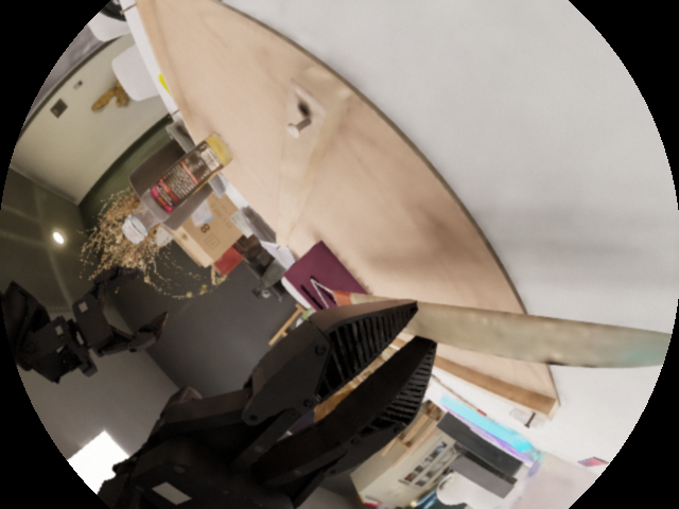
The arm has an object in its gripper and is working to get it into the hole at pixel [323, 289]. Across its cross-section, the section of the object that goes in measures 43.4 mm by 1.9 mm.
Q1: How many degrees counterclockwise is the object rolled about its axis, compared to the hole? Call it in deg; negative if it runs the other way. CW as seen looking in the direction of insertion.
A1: -10.3

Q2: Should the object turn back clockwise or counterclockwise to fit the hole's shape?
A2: counterclockwise

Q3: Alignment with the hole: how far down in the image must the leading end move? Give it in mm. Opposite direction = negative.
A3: -5.2

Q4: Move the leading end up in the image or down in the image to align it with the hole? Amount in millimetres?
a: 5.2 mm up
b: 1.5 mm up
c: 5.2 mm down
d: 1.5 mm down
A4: a

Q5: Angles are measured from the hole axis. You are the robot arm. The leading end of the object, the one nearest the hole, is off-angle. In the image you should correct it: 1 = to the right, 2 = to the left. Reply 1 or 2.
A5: 1

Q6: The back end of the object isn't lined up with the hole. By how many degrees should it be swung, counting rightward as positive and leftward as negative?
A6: -7.5°

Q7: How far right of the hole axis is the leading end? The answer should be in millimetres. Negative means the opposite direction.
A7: -5.4

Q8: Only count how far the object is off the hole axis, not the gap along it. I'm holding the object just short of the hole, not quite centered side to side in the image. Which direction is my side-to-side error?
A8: Leftward.
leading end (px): [320, 294]
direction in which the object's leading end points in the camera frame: [-0.41, 0.07, 0.91]
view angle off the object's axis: 20.2 degrees

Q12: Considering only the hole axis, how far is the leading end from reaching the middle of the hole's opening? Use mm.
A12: Unclear from nearly end-on: roughly 0 to 28 mm. A side view would settle it.
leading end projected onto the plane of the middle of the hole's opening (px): [319, 294]
